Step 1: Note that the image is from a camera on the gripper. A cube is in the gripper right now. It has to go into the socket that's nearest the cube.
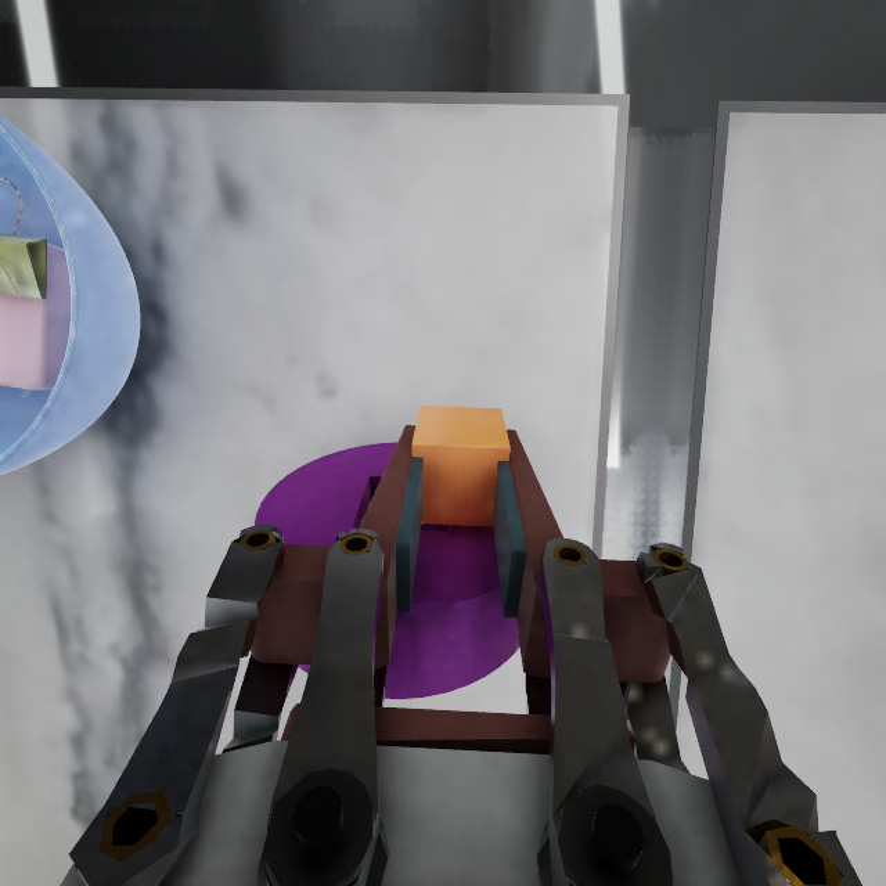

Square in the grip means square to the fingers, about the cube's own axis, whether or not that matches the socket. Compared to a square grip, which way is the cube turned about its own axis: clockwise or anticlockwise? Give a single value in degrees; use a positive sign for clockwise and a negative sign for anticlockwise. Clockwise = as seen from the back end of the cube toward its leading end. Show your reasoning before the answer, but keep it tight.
Across its leading end, its midline runs from (415,497) to (498,501)
Square in the fingers, that would run from (415,497) to (498,501)
So it's rolled about 0°
So: 0
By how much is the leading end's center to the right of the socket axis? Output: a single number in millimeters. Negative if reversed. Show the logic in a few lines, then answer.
Leading end at (457,499), socket at (405,501)
Gap along the axis ≈ 2.1 mm
Pushed straight in, it lands at (456,504)
Its miss has a component of 51.2 px to the right
Scale that way ≈ 2.98 px/mm
Offset = 51.2 / 2.98 = 17.2 mm
So: 17.2
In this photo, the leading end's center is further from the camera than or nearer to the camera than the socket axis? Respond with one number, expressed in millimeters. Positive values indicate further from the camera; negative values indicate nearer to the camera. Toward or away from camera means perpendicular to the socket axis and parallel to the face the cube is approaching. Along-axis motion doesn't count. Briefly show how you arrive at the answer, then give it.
Leading end at (457,499), socket at (405,501)
Gap along the axis ≈ 2.1 mm
Pushed straight in, it lands at (456,504)
Its miss has a component of 2.1 px nearer to the camera
Scale that way ≈ 1.63 px/mm
Offset = 2.1 / 1.63 = 1.3 mm
So: -1.3
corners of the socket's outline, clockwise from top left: (369,476), (450,479), (449,531), (352,527)
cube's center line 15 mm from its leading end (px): (459,459)
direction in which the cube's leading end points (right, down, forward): [-0.03, 0.90, 0.44]
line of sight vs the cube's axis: 57 degrees
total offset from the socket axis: 17.2 mm
